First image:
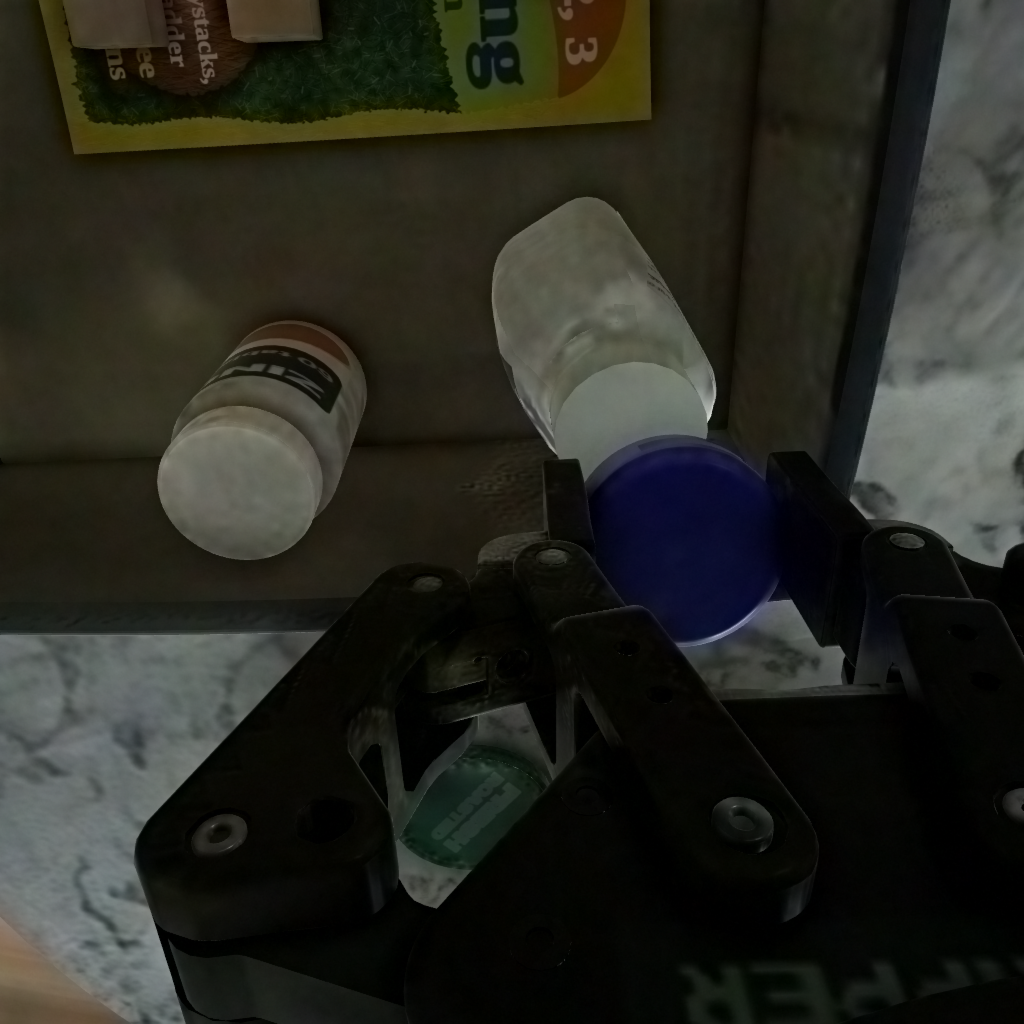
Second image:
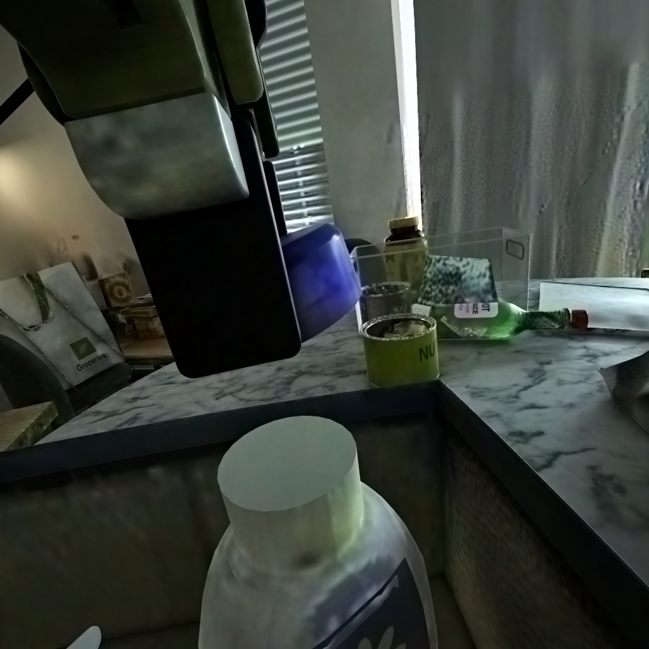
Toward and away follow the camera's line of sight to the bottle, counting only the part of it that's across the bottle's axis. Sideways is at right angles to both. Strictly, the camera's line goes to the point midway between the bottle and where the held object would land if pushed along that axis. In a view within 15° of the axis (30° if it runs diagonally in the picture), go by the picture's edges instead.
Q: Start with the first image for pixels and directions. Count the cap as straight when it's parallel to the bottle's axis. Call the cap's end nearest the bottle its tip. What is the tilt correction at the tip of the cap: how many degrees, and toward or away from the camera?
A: 13° toward the camera

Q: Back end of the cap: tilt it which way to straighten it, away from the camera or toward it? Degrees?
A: Away from the camera, 13°

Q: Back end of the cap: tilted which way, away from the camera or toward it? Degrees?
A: Toward the camera, 13°

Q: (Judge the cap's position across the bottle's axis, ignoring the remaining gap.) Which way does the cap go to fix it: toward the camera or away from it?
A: Toward the camera, 6.3 mm.

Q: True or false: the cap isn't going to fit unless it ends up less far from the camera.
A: True
